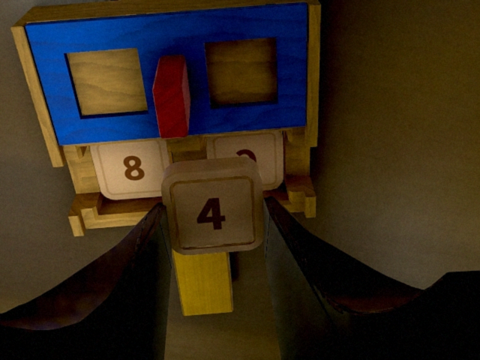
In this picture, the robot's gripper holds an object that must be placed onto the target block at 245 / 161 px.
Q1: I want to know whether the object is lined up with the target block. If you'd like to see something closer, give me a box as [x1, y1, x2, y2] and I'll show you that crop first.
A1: [50, 10, 310, 270]
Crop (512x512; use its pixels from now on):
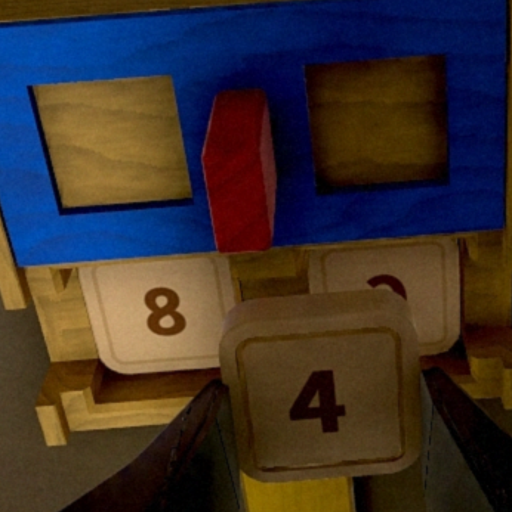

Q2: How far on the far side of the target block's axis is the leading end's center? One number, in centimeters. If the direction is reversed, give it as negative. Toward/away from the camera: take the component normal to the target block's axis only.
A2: -1.10

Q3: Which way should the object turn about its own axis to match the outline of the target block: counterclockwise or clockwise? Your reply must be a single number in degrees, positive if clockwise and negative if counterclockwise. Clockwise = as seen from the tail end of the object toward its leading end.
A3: 0

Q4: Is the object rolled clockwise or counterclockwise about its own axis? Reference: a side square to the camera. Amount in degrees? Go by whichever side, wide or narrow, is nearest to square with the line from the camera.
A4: counterclockwise, 3 degrees

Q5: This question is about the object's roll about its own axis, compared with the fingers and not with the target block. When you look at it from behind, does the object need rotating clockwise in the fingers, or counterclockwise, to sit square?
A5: clockwise

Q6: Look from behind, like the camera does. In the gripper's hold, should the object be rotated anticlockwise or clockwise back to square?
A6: It should be rotated clockwise by 2 degrees.

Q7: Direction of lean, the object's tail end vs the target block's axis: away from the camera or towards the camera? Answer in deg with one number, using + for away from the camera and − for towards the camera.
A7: -4

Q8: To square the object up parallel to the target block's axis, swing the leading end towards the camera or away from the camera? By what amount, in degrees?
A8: towards, 4 degrees

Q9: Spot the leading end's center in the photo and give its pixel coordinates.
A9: (323, 375)

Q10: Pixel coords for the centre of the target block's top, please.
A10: (385, 298)

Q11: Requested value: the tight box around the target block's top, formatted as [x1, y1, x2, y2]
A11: [302, 225, 462, 366]

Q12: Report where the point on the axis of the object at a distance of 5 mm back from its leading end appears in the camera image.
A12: (323, 393)

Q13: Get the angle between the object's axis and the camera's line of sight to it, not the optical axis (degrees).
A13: 31 degrees

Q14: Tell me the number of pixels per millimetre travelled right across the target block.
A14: 5.3

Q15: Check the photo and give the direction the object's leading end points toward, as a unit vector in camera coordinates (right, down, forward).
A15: [-0.06, -0.48, 0.87]

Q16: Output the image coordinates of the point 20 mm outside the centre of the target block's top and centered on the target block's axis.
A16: (393, 358)

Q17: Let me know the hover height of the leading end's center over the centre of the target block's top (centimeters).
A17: 3.89 cm

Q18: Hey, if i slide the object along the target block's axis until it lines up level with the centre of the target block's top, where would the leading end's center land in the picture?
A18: (320, 251)

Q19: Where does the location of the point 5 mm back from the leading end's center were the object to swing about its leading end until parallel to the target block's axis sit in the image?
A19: (323, 395)

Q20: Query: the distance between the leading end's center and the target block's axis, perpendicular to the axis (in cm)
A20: 1.58 cm
